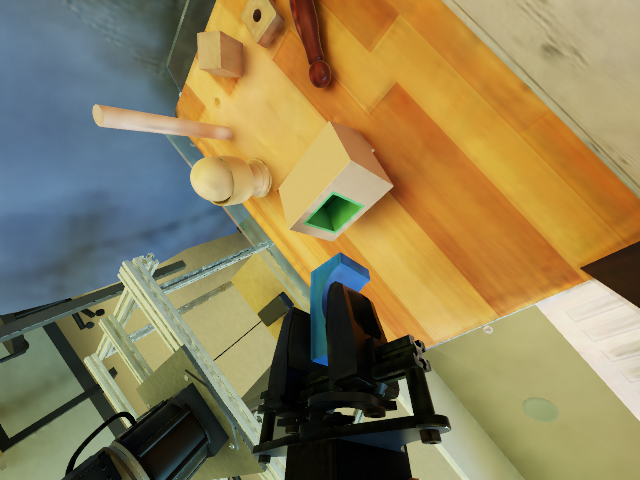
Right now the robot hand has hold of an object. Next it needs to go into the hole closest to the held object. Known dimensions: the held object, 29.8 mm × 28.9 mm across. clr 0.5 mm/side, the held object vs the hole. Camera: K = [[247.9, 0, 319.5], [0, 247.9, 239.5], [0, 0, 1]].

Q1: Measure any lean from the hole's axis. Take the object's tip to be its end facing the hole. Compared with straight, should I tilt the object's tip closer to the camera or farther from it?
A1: Closer to the camera.
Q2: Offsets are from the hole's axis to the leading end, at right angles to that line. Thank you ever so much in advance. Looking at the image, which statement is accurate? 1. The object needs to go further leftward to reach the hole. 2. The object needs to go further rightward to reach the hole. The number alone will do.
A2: 2
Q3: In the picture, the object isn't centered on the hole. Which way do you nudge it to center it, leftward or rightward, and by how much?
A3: Rightward, 10.5 mm
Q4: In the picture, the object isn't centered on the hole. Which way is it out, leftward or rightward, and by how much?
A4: Leftward, 10.5 mm
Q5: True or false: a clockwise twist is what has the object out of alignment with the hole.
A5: True
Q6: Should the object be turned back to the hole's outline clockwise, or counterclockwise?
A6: counterclockwise
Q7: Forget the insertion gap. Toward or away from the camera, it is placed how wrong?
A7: Too far away from the camera
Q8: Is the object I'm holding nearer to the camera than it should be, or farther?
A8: It's farther than it should be.
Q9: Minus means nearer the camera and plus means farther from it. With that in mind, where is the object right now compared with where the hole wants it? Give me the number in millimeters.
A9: +14.7 mm
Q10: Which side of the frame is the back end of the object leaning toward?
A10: Left
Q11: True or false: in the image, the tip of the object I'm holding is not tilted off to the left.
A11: True
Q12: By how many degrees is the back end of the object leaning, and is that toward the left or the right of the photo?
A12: 11.3°, toward the left.
